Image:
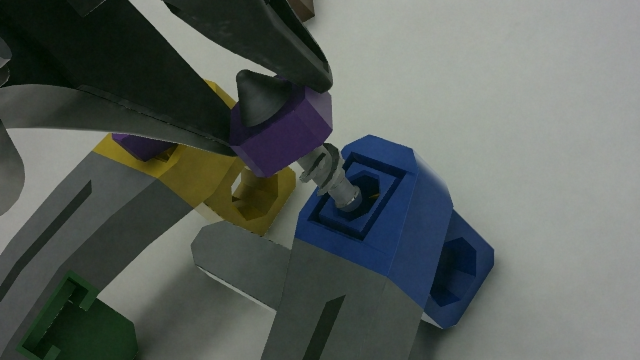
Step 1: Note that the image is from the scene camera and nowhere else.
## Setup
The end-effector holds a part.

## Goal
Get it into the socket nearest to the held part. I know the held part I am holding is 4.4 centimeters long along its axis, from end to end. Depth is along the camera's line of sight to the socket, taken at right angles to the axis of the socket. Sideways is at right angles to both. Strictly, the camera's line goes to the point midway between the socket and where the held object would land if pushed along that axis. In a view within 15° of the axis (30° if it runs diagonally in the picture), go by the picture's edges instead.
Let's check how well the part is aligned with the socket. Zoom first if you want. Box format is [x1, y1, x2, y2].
[270, 90, 450, 270]
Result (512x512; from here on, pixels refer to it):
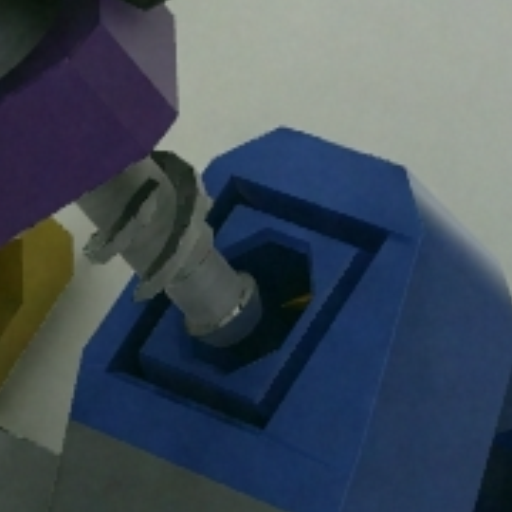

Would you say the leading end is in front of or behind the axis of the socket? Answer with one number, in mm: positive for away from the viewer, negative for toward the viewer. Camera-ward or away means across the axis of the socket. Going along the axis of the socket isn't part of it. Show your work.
Leading end at [238, 325], socket at [244, 301]
Gap along the axis ≈ 1.5 mm
Pushed straight in, it lands at [248, 334]
Its miss has a component of 24.7 px toward the viewer
Scale that way ≈ 7.99 px/mm
Offset = 24.7 / 7.99 = 3.1 mm
Final answer: -3.1

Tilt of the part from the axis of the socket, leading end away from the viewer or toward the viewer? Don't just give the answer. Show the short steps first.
Leading end at [238, 325]
30 mm back along its center line: [21, 74]
If it were straight, that would be at [26, 130]
The difference has a component of 50.4 px away from the viewer
At about 7.74 px/mm, that's 50.4 / 7.74 = 6.5 mm
Its tail end leans asin(6.5 / 30) = 13° that way, so its leading end points toward the viewer
Final answer: toward

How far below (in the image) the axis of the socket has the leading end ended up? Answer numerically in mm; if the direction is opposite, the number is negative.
1.8

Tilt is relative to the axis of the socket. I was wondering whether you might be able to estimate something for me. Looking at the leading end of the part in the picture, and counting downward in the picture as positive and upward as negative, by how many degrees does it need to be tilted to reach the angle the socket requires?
-6°

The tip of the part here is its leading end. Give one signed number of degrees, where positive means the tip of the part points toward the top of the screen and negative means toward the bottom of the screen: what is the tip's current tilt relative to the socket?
-6

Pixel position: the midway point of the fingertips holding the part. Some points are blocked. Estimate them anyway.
[44, 102]

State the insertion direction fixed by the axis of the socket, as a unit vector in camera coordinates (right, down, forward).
[0.57, 0.52, 0.64]

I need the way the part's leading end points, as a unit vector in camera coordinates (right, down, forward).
[0.58, 0.67, 0.46]
